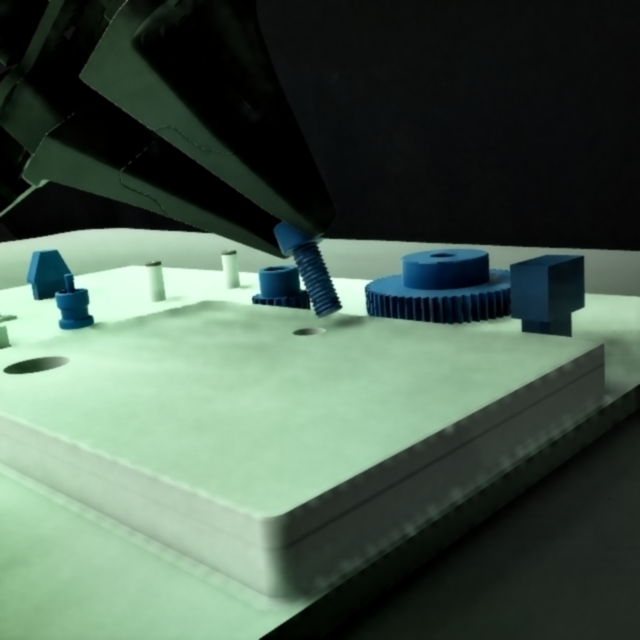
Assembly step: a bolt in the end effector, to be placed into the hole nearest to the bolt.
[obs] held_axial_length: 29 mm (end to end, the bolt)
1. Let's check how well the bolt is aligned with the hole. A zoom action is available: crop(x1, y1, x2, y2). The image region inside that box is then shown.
crop(240, 190, 390, 340)
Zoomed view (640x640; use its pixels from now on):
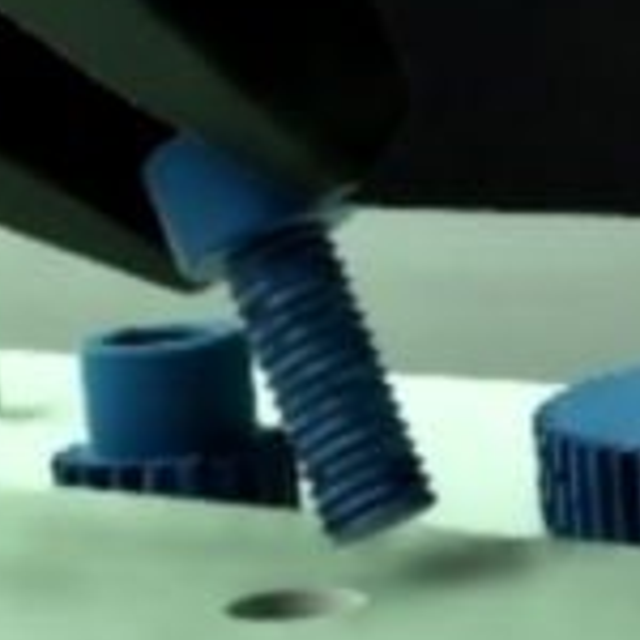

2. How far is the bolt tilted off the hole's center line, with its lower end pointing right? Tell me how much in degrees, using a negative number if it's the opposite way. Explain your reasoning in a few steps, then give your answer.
Lower end at (384, 525)
20 mm back along its center line: (273, 250)
If it were straight, that would be at (358, 225)
The difference has a component of 87.5 px left
At about 15.12 px/mm, that's 87.5 / 15.12 = 5.8 mm
Its upper end leans asin(5.8 / 20) = 17° that way, so its lower end points right
So: 17

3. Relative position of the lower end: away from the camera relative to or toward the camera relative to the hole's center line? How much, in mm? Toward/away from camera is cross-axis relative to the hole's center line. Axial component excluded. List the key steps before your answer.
Lower end at (384, 525), hole at (295, 603)
Gap along the axis ≈ 3.7 mm
Pushed straight in, it lands at (389, 578)
Its miss has a component of 15.8 px away from the camera
Scale that way ≈ 3.33 px/mm
Offset = 15.8 / 3.33 = 4.7 mm
So: 4.7 mm away

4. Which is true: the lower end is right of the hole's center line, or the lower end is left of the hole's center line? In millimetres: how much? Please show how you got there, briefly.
Lower end at (384, 525), hole at (295, 603)
Gap along the axis ≈ 3.7 mm
Pushed straight in, it lands at (389, 578)
Its miss has a component of 96.1 px right
Scale that way ≈ 15.16 px/mm
Offset = 96.1 / 15.16 = 6.3 mm
So: 6.3 mm right

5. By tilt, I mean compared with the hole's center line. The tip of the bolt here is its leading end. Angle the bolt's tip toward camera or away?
away
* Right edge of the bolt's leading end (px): (442, 501)
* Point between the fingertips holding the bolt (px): (291, 220)
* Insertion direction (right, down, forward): [0.09, 0.97, 0.21]
